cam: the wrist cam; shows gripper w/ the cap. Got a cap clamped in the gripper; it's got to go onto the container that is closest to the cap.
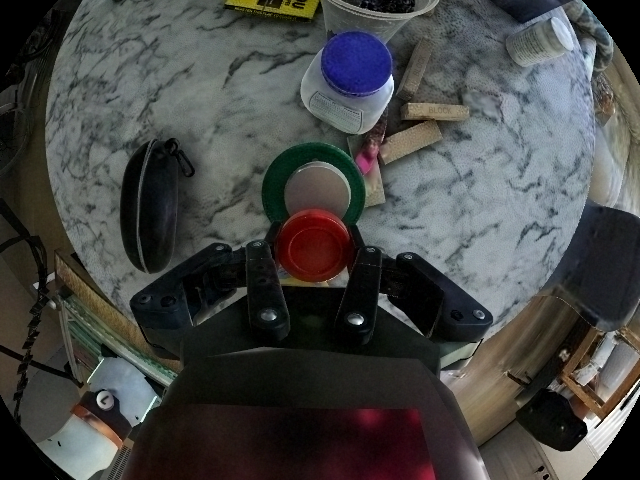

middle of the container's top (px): (317, 199)
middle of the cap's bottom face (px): (314, 242)
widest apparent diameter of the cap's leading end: 69 px
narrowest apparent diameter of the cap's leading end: 63 px
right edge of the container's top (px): (349, 199)
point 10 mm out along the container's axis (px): (316, 201)
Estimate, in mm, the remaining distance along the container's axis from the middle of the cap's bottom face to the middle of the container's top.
Unclear when looking along the axis: roughly 0 to 14 mm. A look from the side would help.
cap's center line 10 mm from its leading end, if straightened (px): (313, 247)
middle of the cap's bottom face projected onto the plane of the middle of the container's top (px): (314, 241)
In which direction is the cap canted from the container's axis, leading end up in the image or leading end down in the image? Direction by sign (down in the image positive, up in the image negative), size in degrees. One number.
-5
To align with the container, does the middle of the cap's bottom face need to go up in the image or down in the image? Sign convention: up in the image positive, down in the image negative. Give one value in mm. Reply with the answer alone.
27.0
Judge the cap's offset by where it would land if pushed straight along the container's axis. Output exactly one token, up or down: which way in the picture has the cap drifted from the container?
down
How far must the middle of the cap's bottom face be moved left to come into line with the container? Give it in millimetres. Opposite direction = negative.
-1.8
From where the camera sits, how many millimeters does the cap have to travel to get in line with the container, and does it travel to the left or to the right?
1.8 mm, to the right
